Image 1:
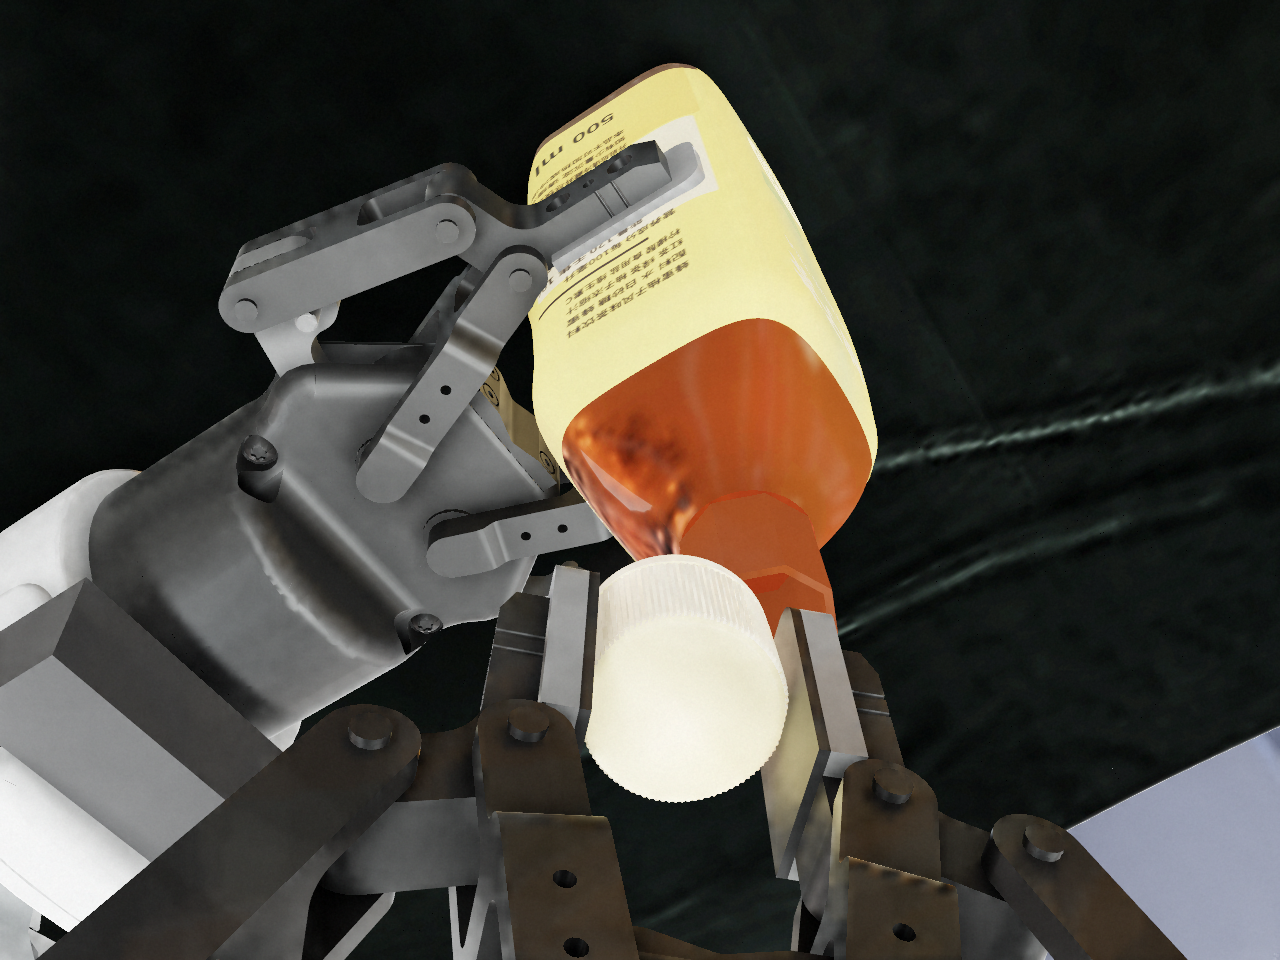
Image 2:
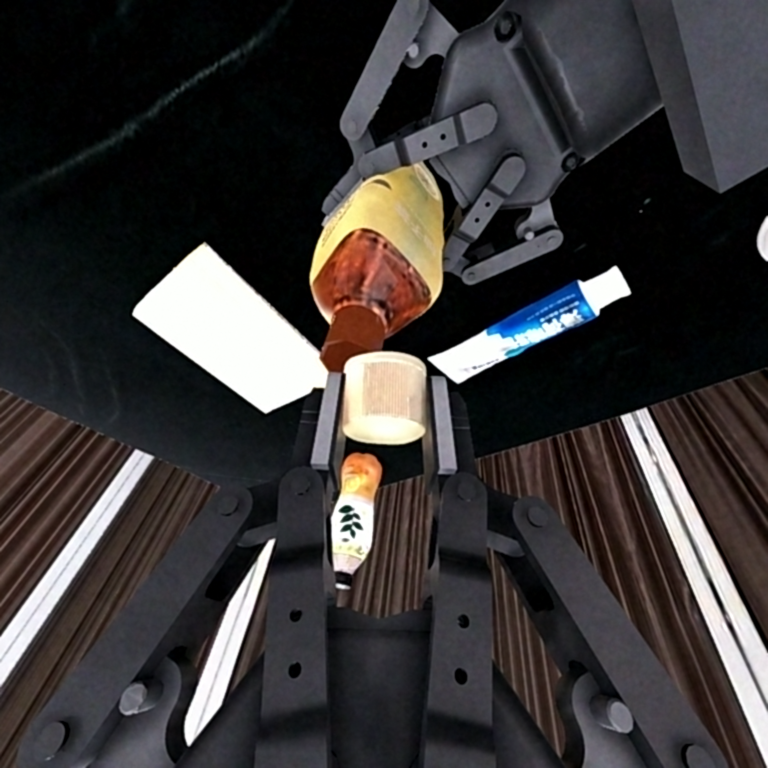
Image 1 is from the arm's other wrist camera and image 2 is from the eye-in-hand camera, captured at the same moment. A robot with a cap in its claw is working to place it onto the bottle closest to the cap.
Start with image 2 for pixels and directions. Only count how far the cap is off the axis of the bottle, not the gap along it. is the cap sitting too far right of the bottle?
yes
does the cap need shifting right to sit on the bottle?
no
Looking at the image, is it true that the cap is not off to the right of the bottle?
No
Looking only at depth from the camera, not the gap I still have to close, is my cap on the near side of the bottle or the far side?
It's on the near side.
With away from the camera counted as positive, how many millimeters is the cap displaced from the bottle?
-4.8 mm
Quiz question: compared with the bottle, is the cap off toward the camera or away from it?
Toward it
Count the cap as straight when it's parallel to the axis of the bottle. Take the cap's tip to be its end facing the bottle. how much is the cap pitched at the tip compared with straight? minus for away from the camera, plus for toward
+15°
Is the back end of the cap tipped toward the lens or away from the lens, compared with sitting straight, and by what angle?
Away from the lens, 15°
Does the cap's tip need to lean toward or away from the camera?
It needs to lean away from the camera.
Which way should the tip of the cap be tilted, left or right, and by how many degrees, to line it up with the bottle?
Right, 8 degrees
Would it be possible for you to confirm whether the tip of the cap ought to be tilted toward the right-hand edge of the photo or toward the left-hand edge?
It ought to be tilted toward the right-hand edge.
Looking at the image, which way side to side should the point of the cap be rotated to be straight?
Right
